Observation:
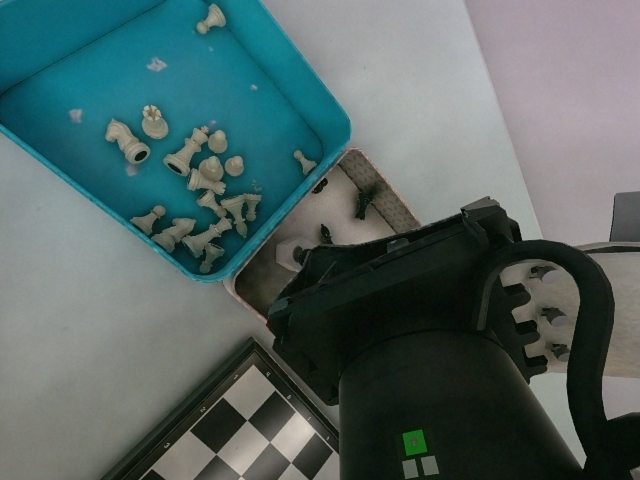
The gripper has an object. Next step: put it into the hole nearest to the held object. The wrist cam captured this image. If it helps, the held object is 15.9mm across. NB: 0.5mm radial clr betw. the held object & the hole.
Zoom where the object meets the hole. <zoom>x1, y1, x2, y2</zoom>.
<zoom>250, 210, 350, 310</zoom>
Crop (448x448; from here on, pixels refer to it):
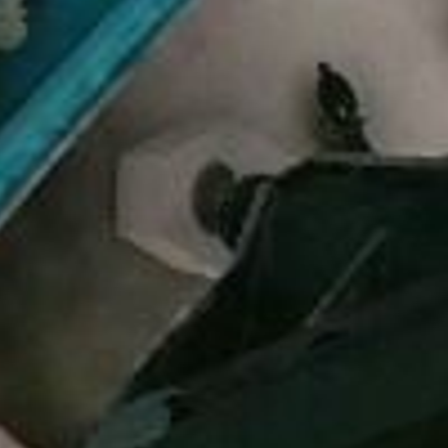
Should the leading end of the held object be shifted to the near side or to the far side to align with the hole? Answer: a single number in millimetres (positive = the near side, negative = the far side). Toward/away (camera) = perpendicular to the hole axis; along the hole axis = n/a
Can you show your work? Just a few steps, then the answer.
Leading end at [255, 217], hole at [230, 197]
Gap along the axis ≈ 22.8 mm
Pushed straight in, it lands at [207, 213]
Its miss has a component of 21.9 px to the near side
Scale that way ≈ 4.72 px/mm
Offset = 21.9 / 4.72 = 4.6 mm
Final answer: -4.6
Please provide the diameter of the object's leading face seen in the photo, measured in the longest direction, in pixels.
89 px
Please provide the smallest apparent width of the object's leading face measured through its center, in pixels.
79 px
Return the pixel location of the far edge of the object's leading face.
[293, 219]
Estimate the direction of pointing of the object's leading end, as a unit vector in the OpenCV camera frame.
[-0.50, 0.04, 0.86]
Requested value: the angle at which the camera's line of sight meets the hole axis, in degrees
23°
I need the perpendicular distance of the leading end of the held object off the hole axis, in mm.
5.7 mm
